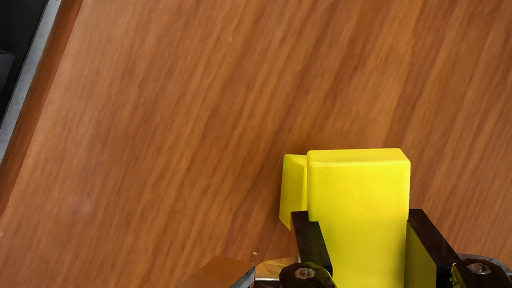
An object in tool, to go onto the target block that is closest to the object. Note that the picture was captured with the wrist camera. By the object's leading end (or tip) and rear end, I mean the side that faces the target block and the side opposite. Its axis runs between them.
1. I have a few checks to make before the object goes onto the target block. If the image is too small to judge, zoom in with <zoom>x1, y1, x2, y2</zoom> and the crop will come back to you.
<zoom>250, 68, 470, 288</zoom>
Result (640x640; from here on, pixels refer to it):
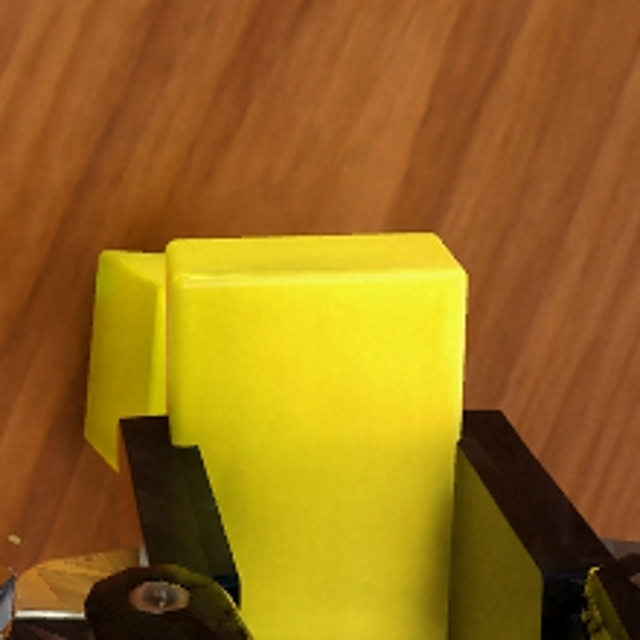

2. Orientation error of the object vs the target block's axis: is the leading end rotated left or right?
Right

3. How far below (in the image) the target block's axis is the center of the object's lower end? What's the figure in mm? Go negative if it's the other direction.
1.8

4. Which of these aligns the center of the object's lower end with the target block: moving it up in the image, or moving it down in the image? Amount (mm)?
Up, 1.8 mm

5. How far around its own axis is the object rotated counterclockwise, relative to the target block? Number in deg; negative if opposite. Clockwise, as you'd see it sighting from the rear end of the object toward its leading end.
7.6

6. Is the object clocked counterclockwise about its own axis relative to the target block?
Yes

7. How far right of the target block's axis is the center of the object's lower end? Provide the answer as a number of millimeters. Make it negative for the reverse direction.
-8.2

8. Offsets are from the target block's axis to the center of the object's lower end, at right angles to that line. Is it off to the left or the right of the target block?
left

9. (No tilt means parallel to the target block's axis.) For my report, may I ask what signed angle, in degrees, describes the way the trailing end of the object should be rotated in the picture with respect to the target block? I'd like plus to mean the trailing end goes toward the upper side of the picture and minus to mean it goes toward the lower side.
+5.7°

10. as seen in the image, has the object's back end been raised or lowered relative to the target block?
it's been lowered.
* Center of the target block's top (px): (252, 399)
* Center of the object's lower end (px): (296, 500)
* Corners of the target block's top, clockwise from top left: (159, 283), (367, 295), (341, 509), (136, 504)
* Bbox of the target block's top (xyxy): [136, 283, 367, 509]
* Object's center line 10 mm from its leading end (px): (313, 539)
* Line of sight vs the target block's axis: 25.1 degrees
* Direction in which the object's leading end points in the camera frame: [-0.01, -0.24, 0.97]
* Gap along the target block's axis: 35.7 mm
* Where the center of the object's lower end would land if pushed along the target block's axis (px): (193, 415)
